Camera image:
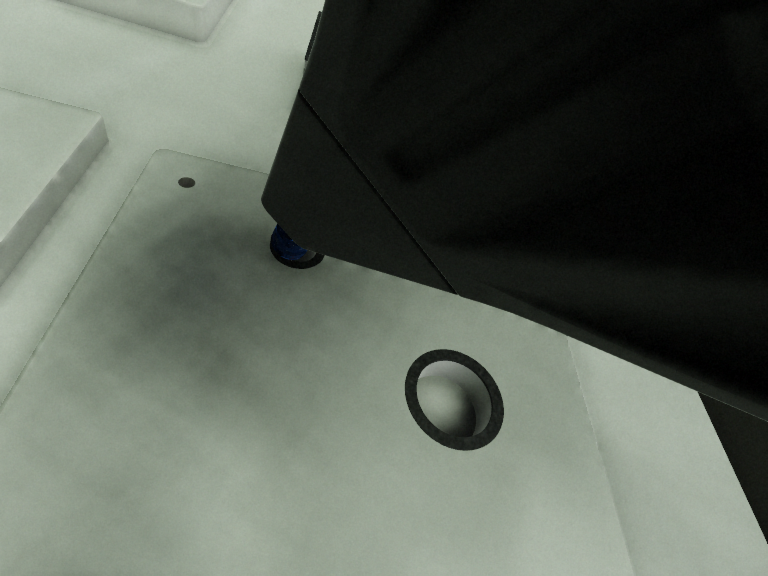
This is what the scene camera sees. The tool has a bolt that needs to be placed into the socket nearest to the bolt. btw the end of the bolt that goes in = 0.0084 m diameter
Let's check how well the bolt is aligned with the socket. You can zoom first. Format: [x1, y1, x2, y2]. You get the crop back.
[230, 200, 350, 320]
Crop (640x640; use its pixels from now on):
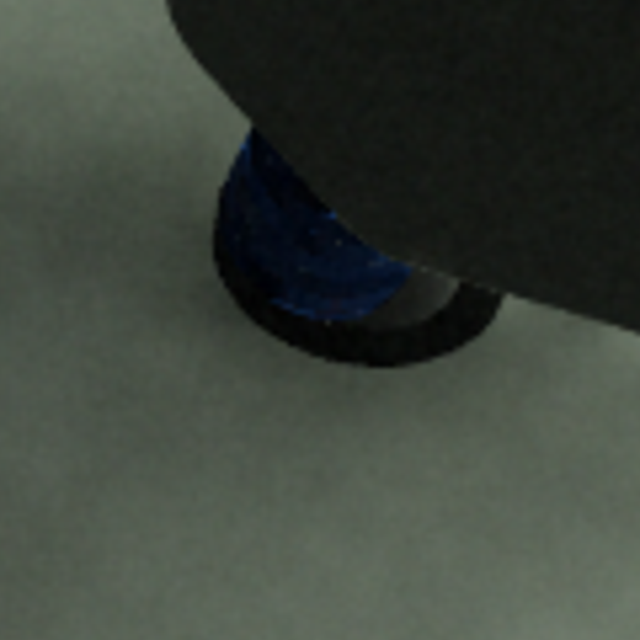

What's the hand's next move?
Tilt the bolt's rear end 10° left and 11° farther from the camera, pivoting on its leading end. Move the bolt 2.1 mm right and 5.2 mm farther from the camera. Then push it straight in.
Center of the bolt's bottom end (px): (314, 235)
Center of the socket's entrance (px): (363, 252)
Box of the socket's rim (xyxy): [262, 179, 461, 329]
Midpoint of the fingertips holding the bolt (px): (430, 26)
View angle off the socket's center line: 43°
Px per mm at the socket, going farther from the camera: 16.6
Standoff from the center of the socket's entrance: 6.1 mm
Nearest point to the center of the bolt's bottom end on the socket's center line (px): (382, 157)
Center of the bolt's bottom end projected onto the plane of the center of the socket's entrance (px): (297, 331)
